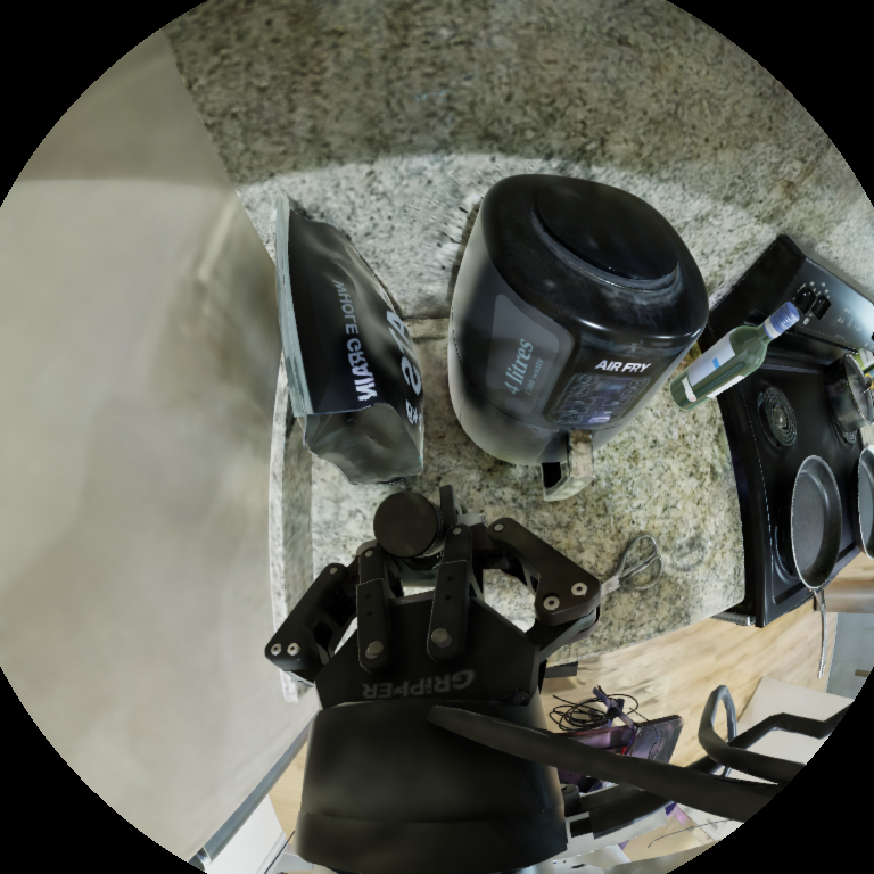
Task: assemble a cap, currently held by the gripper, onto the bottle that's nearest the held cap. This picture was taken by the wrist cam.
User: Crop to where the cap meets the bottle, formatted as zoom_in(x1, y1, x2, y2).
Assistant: zoom_in(330, 410, 500, 580)
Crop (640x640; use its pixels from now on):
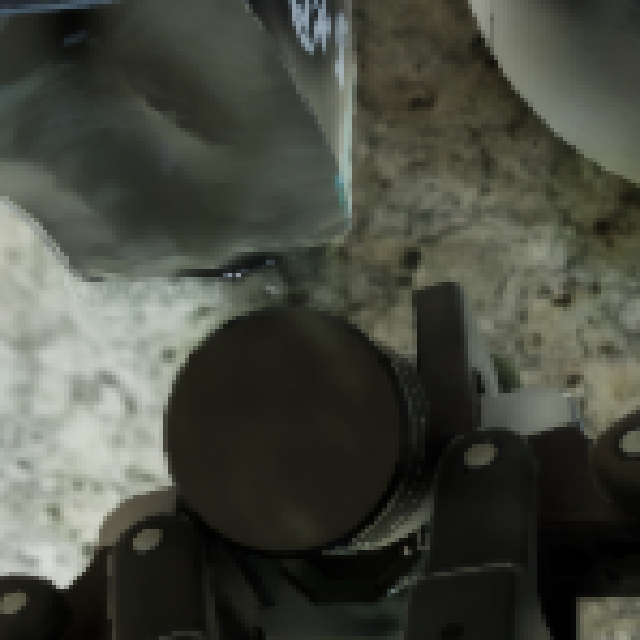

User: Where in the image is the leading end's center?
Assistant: [351, 445]

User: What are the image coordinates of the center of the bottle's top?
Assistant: [341, 528]

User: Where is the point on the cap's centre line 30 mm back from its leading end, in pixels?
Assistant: [293, 433]

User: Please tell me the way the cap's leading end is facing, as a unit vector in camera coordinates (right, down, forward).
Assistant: [0.19, 0.31, 0.93]

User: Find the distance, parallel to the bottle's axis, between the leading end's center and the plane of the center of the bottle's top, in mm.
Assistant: Unclear from nearly end-on: roughly 10 to 31 mm. A look from the side would help.

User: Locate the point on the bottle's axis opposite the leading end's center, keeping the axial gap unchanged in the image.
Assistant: [334, 534]

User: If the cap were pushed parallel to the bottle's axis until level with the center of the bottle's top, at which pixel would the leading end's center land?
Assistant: [356, 447]

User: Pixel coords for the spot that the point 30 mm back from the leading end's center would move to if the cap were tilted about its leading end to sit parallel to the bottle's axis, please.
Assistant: [337, 441]

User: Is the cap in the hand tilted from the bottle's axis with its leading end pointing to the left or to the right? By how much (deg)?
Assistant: right, 10.3 degrees

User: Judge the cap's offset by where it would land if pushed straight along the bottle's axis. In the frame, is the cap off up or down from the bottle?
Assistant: up

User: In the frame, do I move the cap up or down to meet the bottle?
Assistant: down

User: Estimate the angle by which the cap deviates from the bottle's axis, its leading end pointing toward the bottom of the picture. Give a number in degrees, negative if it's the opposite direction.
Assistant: 1.8

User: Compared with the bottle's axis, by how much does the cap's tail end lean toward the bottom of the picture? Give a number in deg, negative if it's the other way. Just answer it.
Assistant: -1.8

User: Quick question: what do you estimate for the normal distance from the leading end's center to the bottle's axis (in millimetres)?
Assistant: 13.2 mm
